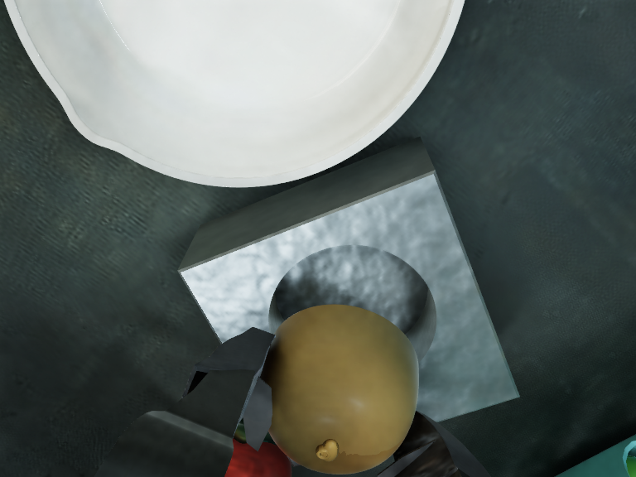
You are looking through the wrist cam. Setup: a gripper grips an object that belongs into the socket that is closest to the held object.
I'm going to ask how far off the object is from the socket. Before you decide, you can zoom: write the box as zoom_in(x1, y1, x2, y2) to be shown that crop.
zoom_in(160, 127, 510, 477)
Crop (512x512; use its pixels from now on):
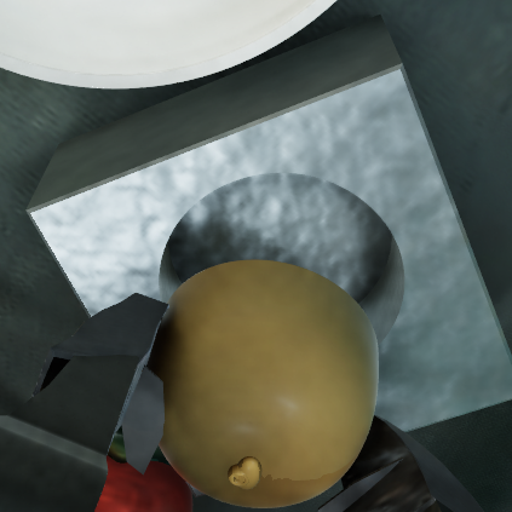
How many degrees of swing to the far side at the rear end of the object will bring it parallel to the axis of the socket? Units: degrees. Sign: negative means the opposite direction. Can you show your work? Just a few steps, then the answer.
Leading end at [265, 343]
30 mm back along its center line: [247, 463]
If it were straight, that would be at [265, 444]
The difference has a component of 21.4 px to the far side
At about 4.34 px/mm, that's 21.4 / 4.34 = 4.9 mm
Its rear end leans asin(4.9 / 30) = 9° that way, so its leading end points to the near side
Answer: -9
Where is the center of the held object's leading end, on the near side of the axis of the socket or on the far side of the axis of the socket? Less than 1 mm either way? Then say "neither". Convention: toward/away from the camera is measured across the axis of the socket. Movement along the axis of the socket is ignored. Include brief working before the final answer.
Leading end at [265, 343], socket at [279, 285]
Gap along the axis ≈ 6.5 mm
Pushed straight in, it lands at [264, 324]
Its miss has a component of 38.8 px to the far side
Scale that way ≈ 4.0 px/mm
Offset = 38.8 / 4.0 = 9.7 mm
Answer: far side
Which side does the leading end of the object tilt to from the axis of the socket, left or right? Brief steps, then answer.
Leading end at [265, 343]
30 mm back along its center line: [247, 463]
If it were straight, that would be at [265, 444]
The difference has a component of 18.9 px left
At about 5.6 px/mm, that's 18.9 / 5.6 = 3.4 mm
Its rear end leans asin(3.4 / 30) = 7° that way, so its leading end points right
Answer: right
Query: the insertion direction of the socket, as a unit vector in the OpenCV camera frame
[0.03, -0.42, 0.91]
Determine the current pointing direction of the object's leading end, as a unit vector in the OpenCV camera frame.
[0.13, -0.56, 0.82]
